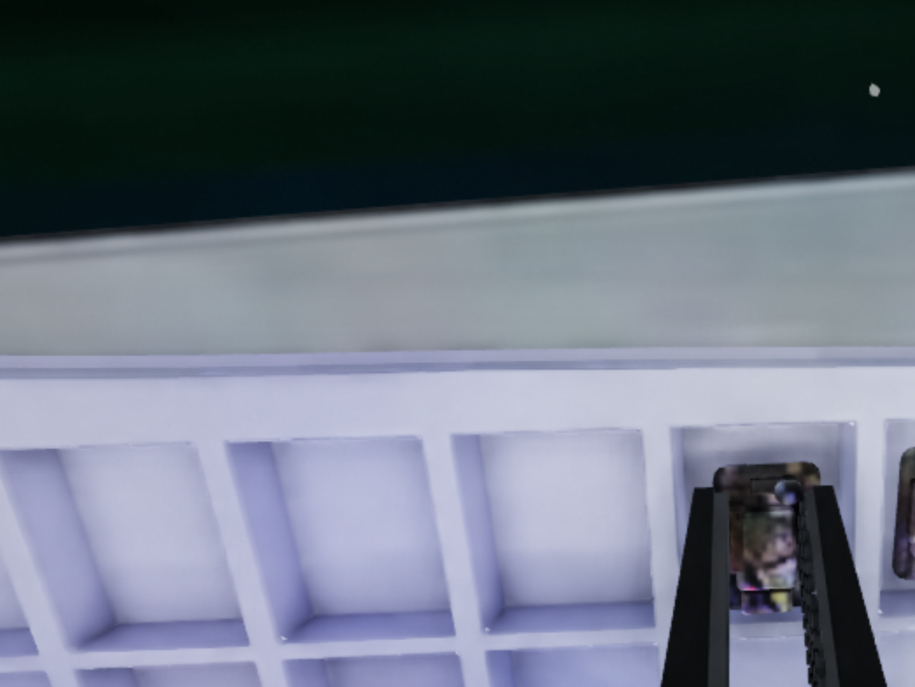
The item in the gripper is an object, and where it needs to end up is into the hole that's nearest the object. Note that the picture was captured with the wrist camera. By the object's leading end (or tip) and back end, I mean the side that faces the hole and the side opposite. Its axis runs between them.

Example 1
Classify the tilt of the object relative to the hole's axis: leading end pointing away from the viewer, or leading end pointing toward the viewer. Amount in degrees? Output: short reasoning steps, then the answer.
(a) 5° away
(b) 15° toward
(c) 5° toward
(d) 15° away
Leading end at [768, 537]
10 mm back along its center line: [771, 555]
If it were straight, that would be at [771, 552]
The difference has a component of 3.0 px away from the viewer
At about 3.95 px/mm, that's 3.0 / 3.95 = 0.8 mm
Its back end leans asin(0.8 / 10) = 5° that way, so its leading end points toward the viewer
Answer: c
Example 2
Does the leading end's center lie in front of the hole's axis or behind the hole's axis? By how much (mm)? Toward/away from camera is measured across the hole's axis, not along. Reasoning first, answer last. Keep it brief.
Leading end at [768, 537], hole at [766, 527]
Gap along the axis ≈ 6.8 mm
Pushed straight in, it lands at [766, 528]
Its miss has a component of 0.7 px away from the viewer
Scale that way ≈ 3.57 px/mm
Offset = 0.7 / 3.57 = 0.2 mm
Answer: 0.2 mm behind
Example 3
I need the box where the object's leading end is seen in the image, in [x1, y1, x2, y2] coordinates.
[711, 459, 820, 608]
